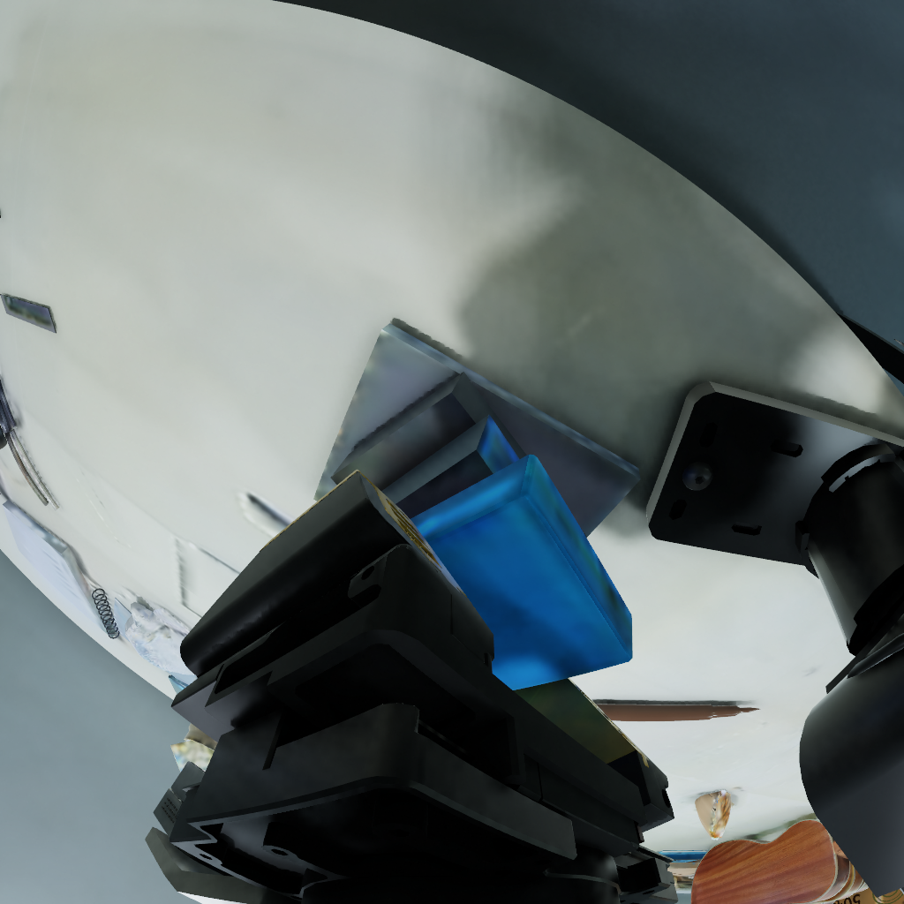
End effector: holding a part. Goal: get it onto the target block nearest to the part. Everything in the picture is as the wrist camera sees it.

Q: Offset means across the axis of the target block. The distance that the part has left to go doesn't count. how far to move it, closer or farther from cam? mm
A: farther, 4.8 mm
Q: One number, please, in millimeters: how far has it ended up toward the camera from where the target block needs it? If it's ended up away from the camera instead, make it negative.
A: +4.8 mm
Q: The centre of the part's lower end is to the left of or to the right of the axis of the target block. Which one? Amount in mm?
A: Right, 5.9 mm
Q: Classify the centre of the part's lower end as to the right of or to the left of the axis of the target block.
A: Right
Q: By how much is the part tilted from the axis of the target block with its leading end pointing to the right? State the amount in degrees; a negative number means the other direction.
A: 1
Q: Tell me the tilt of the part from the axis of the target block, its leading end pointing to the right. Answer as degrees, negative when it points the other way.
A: 1
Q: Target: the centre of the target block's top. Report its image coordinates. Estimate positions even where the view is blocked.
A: (453, 569)
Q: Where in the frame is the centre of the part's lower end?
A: (463, 593)
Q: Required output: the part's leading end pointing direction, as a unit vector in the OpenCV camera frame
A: [0.25, -0.50, 0.83]
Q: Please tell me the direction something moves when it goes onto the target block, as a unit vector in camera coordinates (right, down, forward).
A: [0.23, -0.51, 0.83]
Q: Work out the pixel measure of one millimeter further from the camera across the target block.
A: 1.9
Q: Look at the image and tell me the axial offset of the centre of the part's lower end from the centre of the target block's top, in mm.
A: 13.4 mm
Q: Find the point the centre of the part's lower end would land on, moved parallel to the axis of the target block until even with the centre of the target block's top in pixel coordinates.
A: (471, 565)
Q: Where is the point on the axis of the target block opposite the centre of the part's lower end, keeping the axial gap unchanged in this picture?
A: (444, 596)
